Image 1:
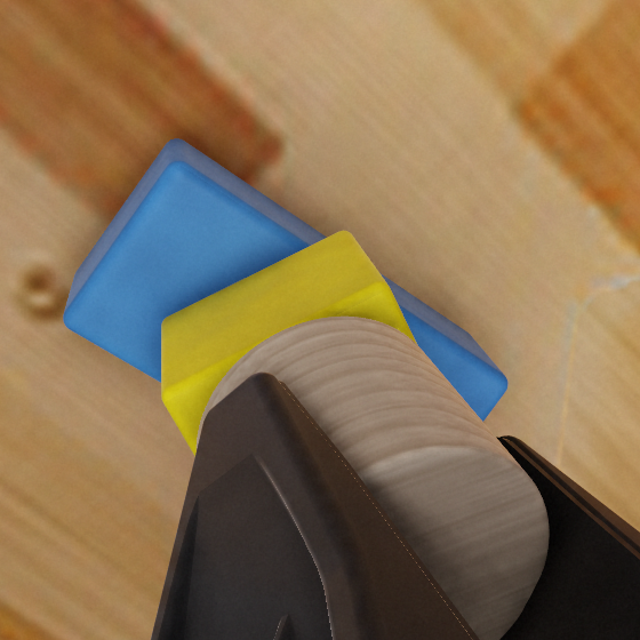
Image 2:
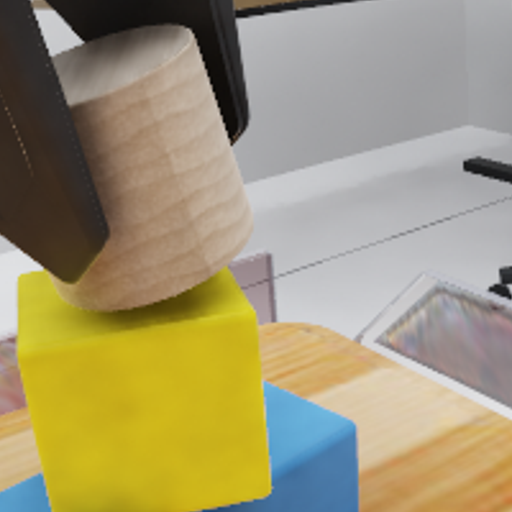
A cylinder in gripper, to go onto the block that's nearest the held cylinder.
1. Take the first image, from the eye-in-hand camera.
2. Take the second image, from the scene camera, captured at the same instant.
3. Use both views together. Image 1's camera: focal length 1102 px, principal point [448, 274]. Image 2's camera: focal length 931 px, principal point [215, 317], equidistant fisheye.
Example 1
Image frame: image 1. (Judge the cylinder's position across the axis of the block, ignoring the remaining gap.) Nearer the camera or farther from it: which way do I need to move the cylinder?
Farther from it.
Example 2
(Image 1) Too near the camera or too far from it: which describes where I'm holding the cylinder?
Too near the camera.
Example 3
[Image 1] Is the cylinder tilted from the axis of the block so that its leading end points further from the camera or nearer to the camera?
nearer
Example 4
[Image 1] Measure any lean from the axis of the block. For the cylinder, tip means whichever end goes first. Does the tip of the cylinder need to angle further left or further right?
Further right
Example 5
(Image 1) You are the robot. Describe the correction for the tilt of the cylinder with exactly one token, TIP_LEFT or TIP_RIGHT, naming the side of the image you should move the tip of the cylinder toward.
TIP_RIGHT
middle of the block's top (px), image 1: [331, 446]
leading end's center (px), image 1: [322, 429]
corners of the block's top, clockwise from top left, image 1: [156, 395], [387, 279], [489, 491], [278, 603]
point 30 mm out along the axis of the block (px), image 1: [374, 566]
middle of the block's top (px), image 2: [125, 288]
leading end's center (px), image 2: [153, 250]
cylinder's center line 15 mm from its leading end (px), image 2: [118, 159]
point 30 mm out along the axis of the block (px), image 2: [96, 88]
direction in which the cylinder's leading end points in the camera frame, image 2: [0.30, 0.80, 0.51]
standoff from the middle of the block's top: 5.3 mm
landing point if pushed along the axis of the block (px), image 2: [158, 284]
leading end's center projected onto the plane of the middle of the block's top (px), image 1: [316, 413]
